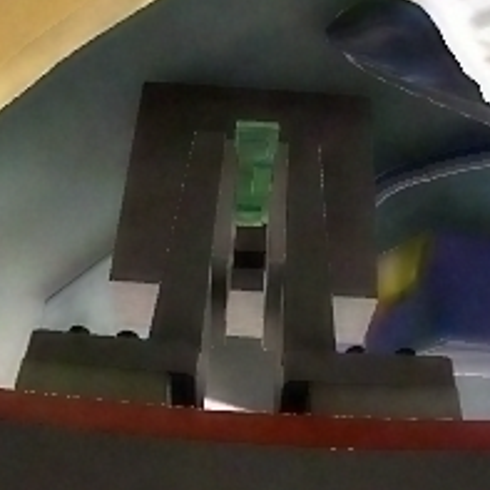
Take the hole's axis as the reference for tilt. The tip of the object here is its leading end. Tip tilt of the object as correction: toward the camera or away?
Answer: As correction, the tip should be tilted 3° toward the camera.

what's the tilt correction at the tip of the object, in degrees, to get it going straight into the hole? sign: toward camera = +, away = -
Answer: +3°

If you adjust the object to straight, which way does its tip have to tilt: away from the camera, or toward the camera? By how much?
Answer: Toward the camera, 3 degrees

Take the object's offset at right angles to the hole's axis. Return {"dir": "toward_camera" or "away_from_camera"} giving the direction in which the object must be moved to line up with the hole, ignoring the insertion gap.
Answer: {"dir": "away_from_camera"}

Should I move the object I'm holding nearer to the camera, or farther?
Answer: I should move it farther.

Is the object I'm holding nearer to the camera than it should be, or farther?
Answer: It's nearer than it should be.
